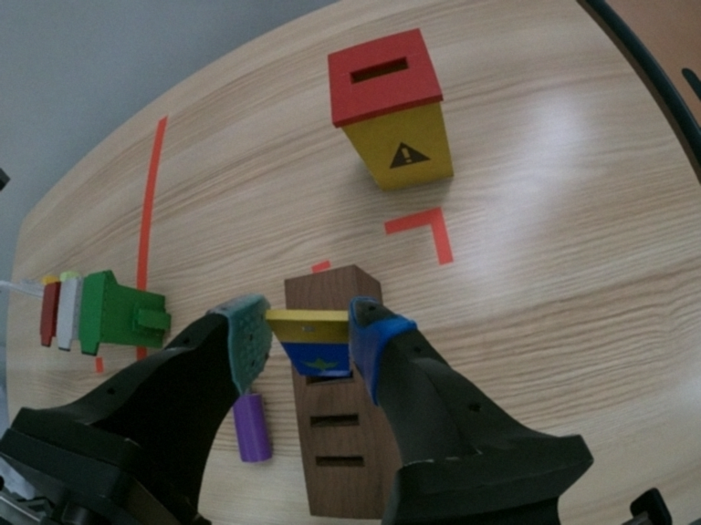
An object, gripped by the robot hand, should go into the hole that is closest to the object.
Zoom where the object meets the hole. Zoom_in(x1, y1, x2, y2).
zoom_in(180, 250, 430, 500)
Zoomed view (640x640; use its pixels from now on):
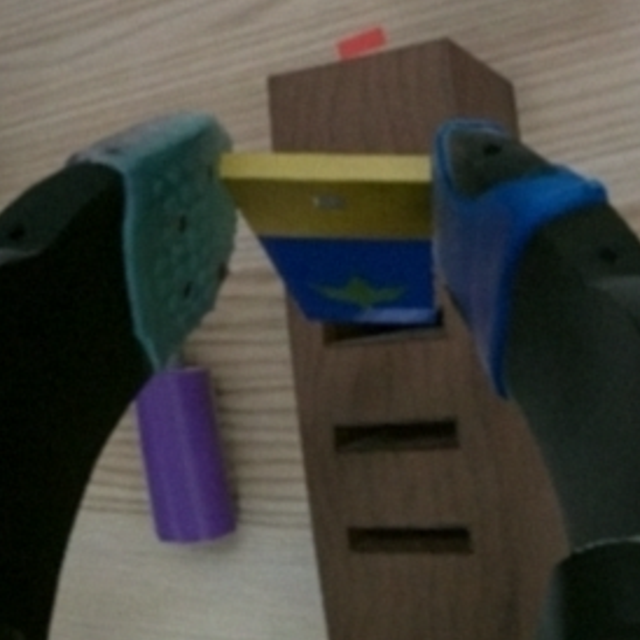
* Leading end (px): [371, 315]
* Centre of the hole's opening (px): [380, 328]
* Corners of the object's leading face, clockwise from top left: [307, 305], [436, 308], [435, 323], [306, 320]
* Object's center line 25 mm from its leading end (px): [360, 281]
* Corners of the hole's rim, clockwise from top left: [319, 318], [442, 306], [445, 337], [322, 347]
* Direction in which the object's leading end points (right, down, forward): [0.01, 0.53, 0.85]
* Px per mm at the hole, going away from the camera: 4.3
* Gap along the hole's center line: 0.0129 m
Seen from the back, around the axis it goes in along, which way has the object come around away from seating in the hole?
Clockwise
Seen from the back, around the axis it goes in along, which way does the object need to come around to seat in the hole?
Counterclockwise
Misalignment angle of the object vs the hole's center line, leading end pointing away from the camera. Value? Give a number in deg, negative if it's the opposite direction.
22.4
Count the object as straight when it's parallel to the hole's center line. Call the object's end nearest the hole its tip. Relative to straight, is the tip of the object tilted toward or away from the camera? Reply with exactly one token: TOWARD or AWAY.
AWAY
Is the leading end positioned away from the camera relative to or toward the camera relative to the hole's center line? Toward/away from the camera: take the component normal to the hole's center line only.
Toward
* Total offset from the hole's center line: 0.0052 m
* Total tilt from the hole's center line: 26.0°
